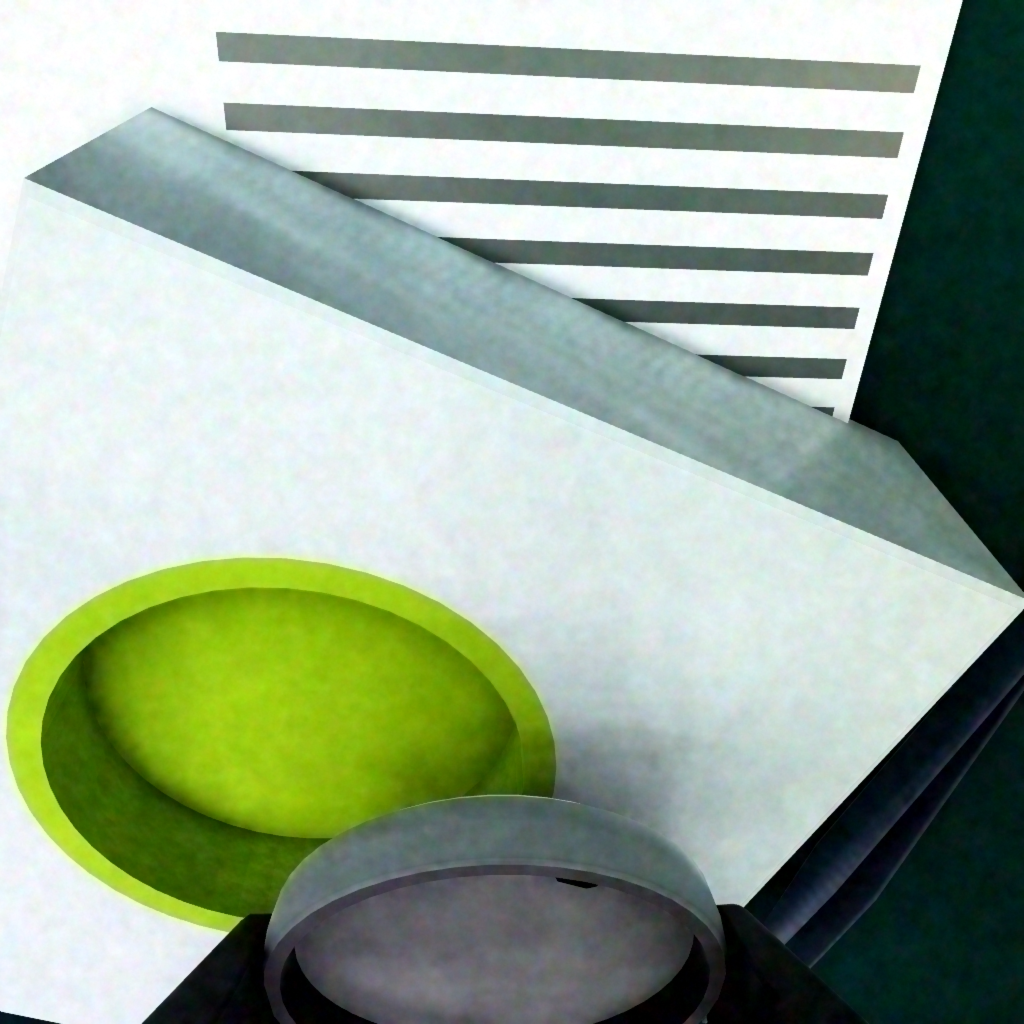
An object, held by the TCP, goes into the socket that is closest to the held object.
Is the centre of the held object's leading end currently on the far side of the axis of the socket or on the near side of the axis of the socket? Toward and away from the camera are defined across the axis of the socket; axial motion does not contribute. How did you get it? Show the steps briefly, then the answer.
Leading end at (494, 910), socket at (288, 777)
Gap along the axis ≈ 10.9 mm
Pushed straight in, it lands at (492, 829)
Its miss has a component of 39.8 px to the far side
Scale that way ≈ 5.81 px/mm
Offset = 39.8 / 5.81 = 6.9 mm
=> Far side

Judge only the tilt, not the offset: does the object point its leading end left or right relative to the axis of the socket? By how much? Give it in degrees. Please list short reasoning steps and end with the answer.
Leading end at (494, 910)
10 mm back along its center line: (496, 1002)
If it were straight, that would be at (496, 997)
The difference has a component of 0.9 px right
At about 9.74 px/mm, that's 0.9 / 9.74 = 0.1 mm
Its rear end leans asin(0.1 / 10) = 1° that way, so its leading end points left
=> 1° left

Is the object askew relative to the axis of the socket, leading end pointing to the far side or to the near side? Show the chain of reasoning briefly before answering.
Leading end at (494, 910)
10 mm back along its center line: (496, 1002)
If it were straight, that would be at (496, 997)
The difference has a component of 5.6 px to the far side
At about 5.71 px/mm, that's 5.6 / 5.71 = 1.0 mm
Its rear end leans asin(1.0 / 10) = 6° that way, so its leading end points to the near side
=> Near side

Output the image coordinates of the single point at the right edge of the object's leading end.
(695, 917)

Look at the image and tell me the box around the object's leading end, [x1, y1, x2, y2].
[285, 782, 701, 1007]

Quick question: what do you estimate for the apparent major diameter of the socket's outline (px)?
485

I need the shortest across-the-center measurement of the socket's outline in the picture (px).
332

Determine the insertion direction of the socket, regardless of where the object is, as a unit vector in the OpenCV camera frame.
[-0.04, -0.53, 0.85]

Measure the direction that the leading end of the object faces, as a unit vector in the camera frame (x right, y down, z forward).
[-0.03, -0.61, 0.79]

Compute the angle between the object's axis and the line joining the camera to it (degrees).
61

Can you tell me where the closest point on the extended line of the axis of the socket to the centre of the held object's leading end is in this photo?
(271, 858)
